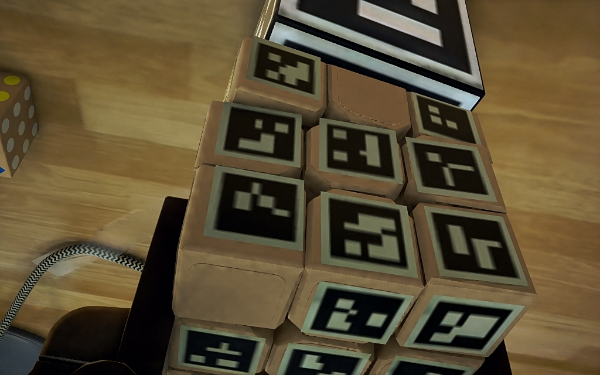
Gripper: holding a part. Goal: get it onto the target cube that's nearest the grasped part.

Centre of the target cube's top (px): (339, 135)
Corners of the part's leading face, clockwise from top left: (245, 30), (484, 111), (380, 254), (192, 203)
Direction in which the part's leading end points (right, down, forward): [0.06, -0.70, 0.71]
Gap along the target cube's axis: 14.2 mm
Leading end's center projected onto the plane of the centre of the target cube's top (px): (327, 124)
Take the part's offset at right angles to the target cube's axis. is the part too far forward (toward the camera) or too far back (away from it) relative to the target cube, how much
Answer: too far forward, 3.8 mm
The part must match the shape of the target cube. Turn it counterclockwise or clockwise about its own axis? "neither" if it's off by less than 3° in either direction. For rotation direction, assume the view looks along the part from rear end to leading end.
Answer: neither
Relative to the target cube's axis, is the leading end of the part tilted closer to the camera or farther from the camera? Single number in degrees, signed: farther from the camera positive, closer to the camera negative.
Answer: +4
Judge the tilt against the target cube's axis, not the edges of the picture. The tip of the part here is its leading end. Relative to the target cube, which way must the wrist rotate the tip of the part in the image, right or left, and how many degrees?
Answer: Right, 2 degrees
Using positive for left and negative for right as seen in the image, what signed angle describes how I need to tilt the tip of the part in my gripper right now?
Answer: -2°
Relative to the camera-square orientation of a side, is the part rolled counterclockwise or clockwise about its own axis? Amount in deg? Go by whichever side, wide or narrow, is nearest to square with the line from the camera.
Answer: Clockwise, 19°
